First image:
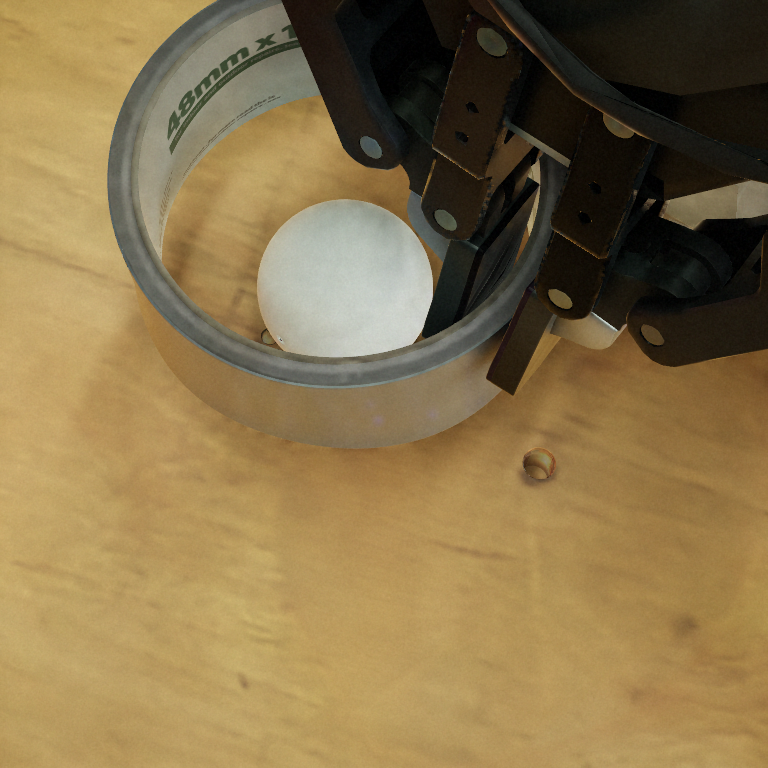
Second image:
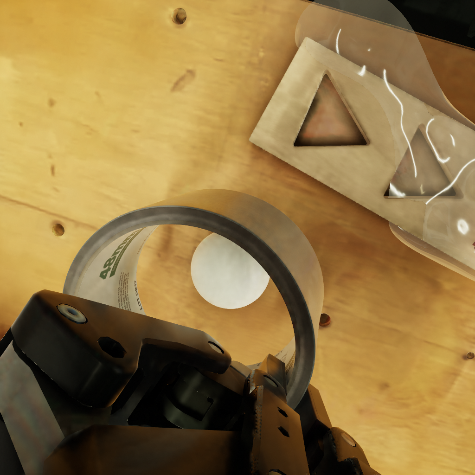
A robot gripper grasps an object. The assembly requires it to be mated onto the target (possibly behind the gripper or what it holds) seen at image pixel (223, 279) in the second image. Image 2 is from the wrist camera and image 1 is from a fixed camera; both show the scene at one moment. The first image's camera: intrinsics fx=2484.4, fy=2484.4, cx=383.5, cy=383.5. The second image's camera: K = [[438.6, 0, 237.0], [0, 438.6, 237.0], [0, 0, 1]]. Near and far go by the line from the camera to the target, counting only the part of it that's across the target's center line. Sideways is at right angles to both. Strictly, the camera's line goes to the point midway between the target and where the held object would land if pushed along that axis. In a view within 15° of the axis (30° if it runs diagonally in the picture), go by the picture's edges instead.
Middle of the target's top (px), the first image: (350, 256)
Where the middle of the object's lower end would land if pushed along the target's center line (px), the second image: (220, 282)

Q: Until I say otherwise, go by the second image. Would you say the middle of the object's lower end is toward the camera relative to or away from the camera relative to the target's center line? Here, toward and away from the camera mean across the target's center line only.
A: Away

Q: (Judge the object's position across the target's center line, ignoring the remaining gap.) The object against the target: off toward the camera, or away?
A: away

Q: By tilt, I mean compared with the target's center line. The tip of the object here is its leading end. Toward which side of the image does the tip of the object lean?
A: Right

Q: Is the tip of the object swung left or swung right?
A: It's swung right.
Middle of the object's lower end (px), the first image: (345, 251)

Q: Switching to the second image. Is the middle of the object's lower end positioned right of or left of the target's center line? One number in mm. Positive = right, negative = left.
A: -0.6
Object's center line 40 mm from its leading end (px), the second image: (186, 322)
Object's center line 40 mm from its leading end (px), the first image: (338, 181)
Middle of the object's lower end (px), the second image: (218, 286)
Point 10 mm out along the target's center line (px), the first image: (354, 239)
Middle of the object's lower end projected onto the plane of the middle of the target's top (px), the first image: (344, 261)
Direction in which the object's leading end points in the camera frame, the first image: [0.02, 0.30, 0.95]

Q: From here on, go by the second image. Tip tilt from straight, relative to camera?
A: 4° toward the camera.

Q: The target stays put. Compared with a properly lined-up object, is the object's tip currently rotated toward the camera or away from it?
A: The tip is rotated 4° toward the camera.

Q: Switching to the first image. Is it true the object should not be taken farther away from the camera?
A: No
